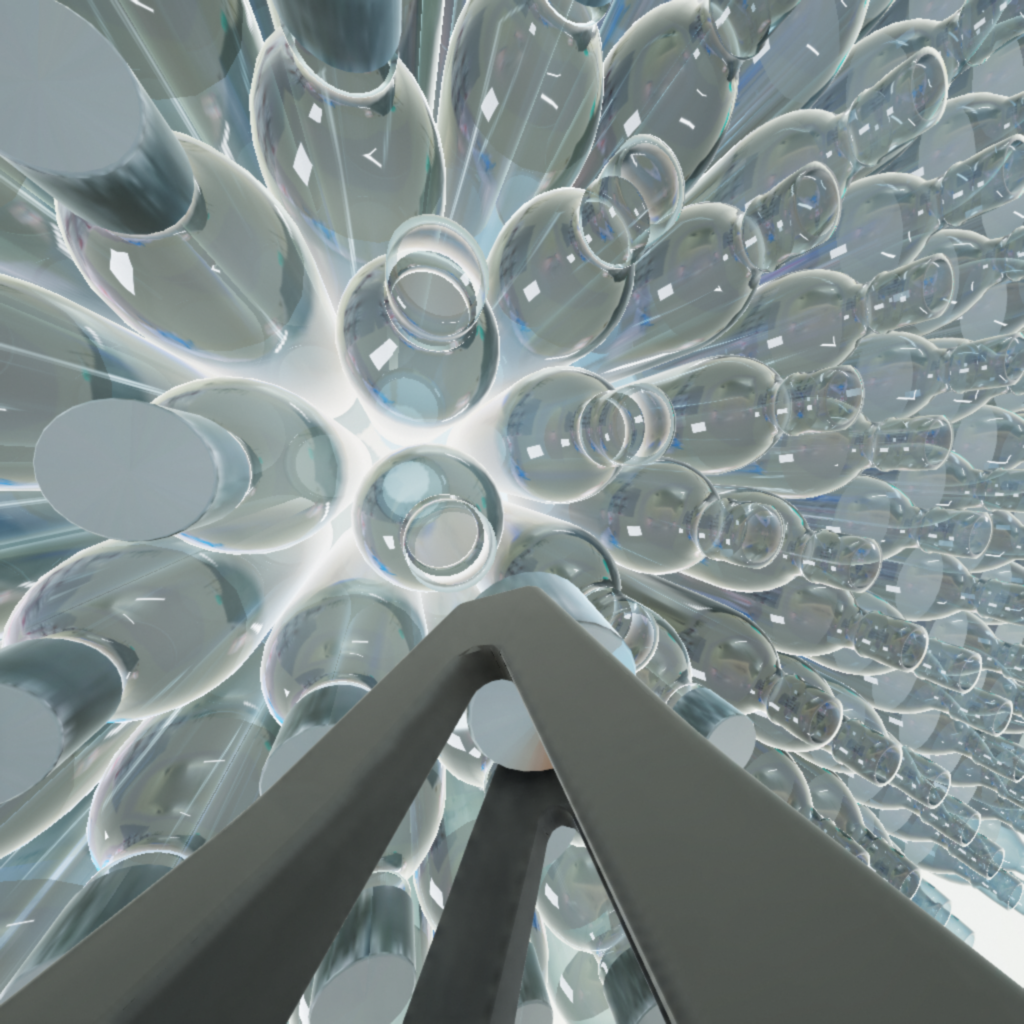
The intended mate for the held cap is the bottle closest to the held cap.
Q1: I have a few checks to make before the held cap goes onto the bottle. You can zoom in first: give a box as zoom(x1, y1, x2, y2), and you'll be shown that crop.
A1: zoom(300, 420, 670, 790)
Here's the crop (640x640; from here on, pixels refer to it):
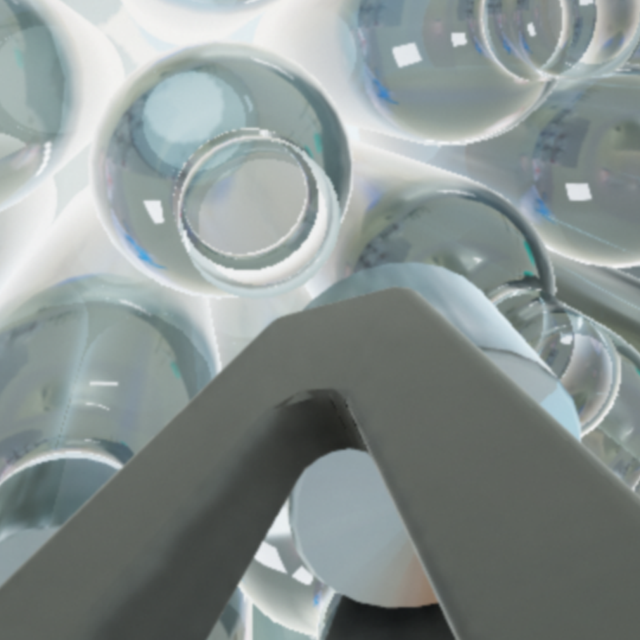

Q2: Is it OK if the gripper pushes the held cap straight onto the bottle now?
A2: Not yet. Swing the held cap's tail end 4° right and 9° toward the top of the picture, pivoting on its leading end. Move the held cap 9.6 mm left and 11.4 mm toward the top of the picture. Then push it straight on.
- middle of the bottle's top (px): (264, 222)
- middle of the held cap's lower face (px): (391, 373)
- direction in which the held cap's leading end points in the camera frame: [-0.25, -0.28, 0.93]
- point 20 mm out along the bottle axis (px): (289, 259)
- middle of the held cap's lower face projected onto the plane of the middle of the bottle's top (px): (325, 287)
